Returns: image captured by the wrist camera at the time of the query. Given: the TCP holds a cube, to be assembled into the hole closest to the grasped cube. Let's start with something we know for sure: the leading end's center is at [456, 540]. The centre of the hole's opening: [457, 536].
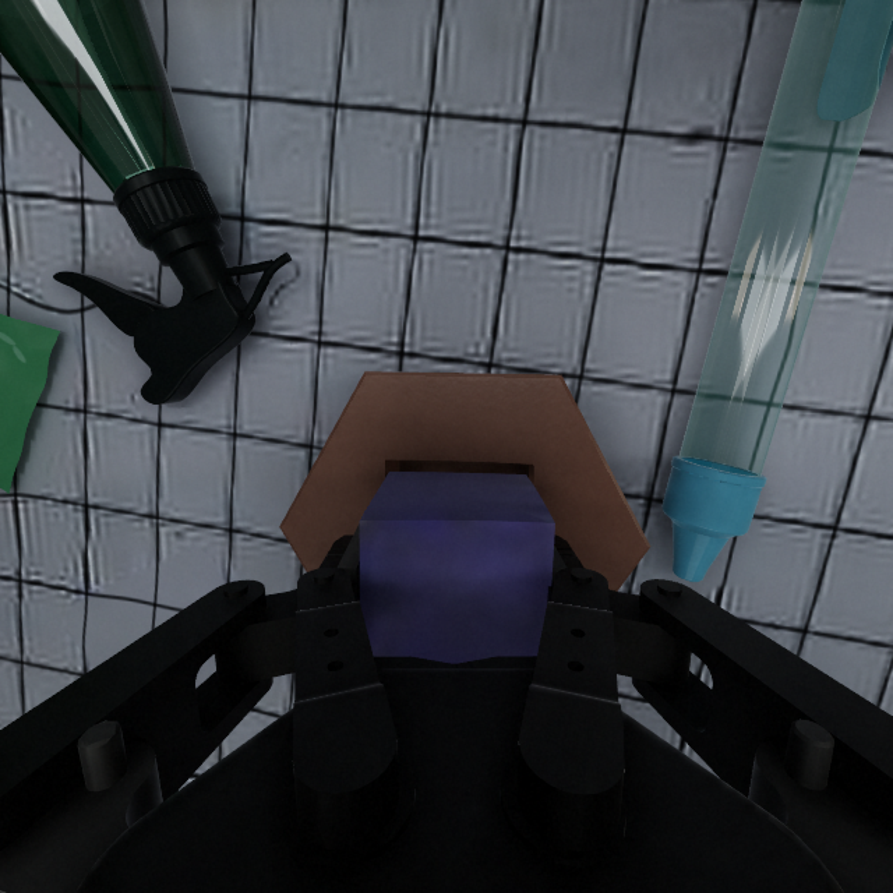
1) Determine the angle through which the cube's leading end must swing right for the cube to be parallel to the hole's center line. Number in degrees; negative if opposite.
6.5
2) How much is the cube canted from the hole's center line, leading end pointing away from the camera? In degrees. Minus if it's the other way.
-0.4
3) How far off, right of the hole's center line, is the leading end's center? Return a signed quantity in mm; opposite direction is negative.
-0.1
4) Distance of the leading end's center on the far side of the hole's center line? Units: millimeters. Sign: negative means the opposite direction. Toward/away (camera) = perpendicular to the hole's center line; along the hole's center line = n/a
-0.1
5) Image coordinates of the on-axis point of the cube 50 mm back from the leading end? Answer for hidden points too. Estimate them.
[460, 616]
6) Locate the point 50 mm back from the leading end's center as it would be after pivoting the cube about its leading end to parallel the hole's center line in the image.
[439, 610]
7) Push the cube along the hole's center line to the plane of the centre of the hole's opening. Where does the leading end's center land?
[456, 536]
